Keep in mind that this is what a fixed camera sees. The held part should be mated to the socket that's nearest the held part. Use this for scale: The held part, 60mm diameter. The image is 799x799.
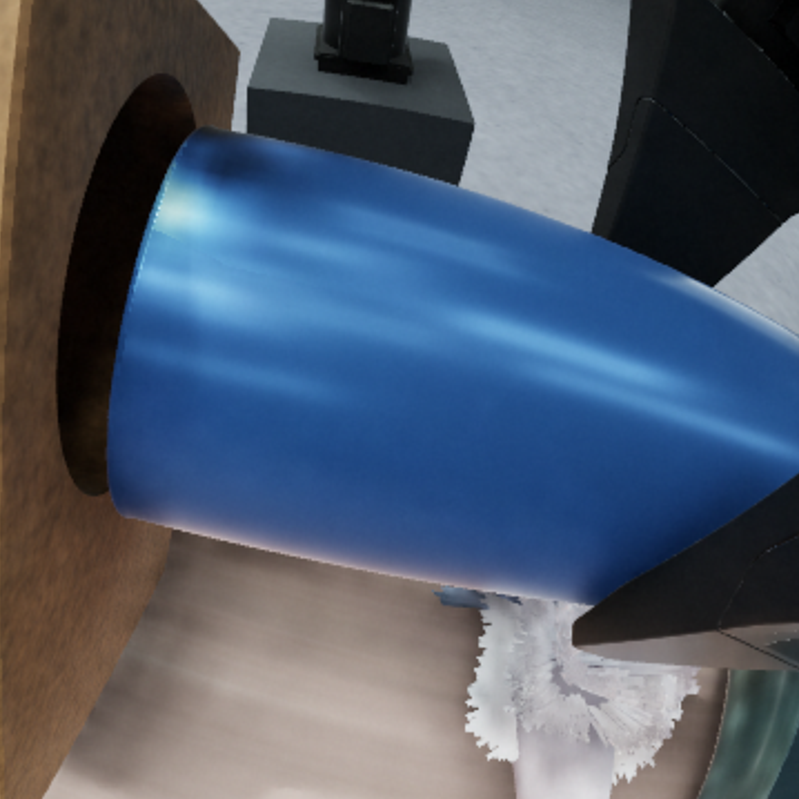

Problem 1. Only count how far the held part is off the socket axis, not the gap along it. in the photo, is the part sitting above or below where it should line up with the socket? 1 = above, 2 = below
2
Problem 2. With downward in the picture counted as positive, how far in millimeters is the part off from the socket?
+4.3 mm
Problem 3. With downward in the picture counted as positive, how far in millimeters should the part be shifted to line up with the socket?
-4.3 mm
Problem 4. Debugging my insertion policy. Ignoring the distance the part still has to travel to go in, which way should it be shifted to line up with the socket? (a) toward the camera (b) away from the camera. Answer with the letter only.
a
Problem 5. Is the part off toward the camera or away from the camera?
away from the camera
